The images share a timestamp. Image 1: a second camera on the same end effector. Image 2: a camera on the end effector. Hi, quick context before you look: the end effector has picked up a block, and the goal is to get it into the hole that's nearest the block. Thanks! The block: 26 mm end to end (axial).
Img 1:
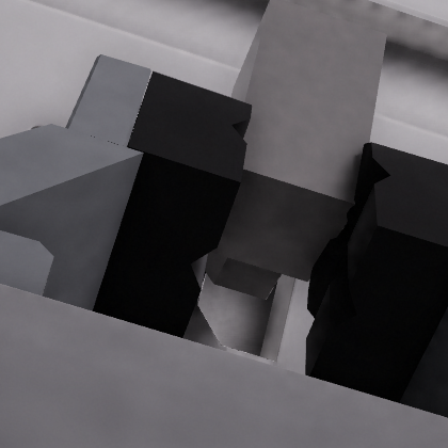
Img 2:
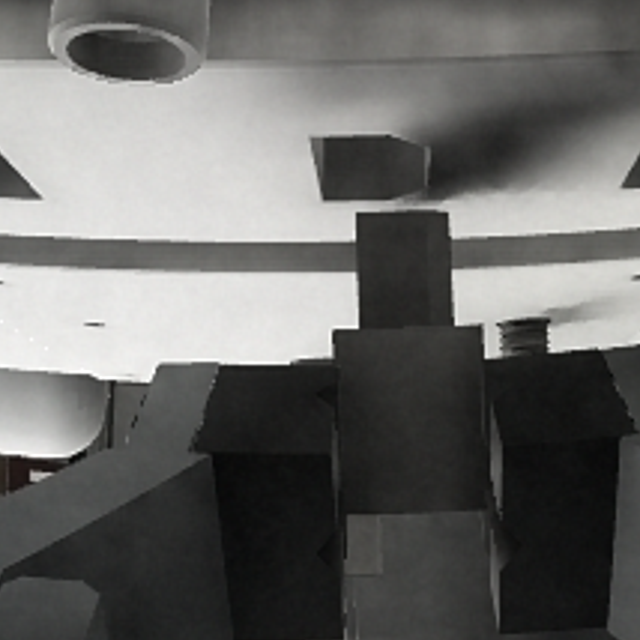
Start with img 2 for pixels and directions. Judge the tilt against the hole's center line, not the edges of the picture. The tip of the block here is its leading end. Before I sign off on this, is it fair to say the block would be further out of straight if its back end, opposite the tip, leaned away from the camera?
Yes

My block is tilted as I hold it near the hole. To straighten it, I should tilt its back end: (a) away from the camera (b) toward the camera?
b

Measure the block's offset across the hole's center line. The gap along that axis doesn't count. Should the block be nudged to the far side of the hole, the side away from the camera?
No

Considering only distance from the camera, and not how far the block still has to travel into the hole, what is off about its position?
It is too far from the camera

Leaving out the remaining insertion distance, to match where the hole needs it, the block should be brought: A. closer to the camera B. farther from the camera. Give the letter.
A

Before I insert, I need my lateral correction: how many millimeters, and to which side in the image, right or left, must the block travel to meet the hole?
3 mm, left

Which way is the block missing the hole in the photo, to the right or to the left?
It's missing it to the right.

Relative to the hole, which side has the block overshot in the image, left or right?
Right
